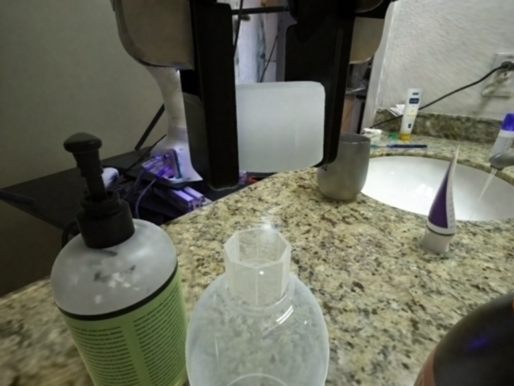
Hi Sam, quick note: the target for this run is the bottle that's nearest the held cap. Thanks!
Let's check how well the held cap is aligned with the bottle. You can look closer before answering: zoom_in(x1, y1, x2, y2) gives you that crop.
zoom_in(110, 10, 430, 330)
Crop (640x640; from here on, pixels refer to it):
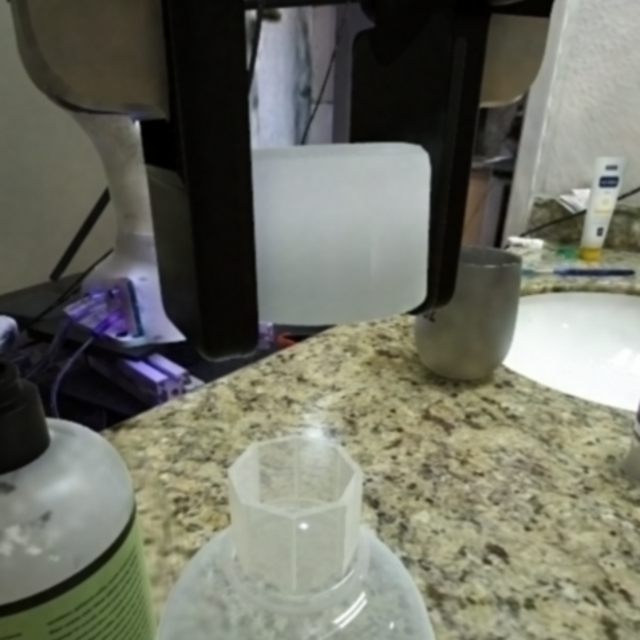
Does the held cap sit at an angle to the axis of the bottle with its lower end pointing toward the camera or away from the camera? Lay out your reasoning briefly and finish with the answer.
If it were straight, the held cap would be seen about 72° from end-on
It's seen about 76° from end-on
Its back end leans 76 - 72 = 4° away from the camera, so its lower end points toward the camera
Answer: Toward
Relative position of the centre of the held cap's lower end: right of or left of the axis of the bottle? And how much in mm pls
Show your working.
Lower end at (320, 295), bottle at (295, 471)
Gap along the axis ≈ 32.7 mm
Pushed straight on, it lands at (316, 481)
Its miss has a component of 20.5 px right
Scale that way ≈ 5.82 px/mm
Offset = 20.5 / 5.82 = 3.5 mm
Answer: Right, 3.5 mm
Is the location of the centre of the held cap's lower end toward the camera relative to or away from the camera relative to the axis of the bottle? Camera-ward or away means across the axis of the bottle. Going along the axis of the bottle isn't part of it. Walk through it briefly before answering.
Lower end at (320, 295), bottle at (295, 471)
Gap along the axis ≈ 32.7 mm
Pushed straight on, it lands at (316, 481)
Its miss has a component of 10.0 px toward the camera
Scale that way ≈ 3.65 px/mm
Offset = 10.0 / 3.65 = 2.7 mm
Answer: Toward
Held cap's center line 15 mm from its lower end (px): (318, 183)
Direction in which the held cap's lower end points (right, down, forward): [0.04, 0.93, 0.37]
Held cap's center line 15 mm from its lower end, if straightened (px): (323, 183)
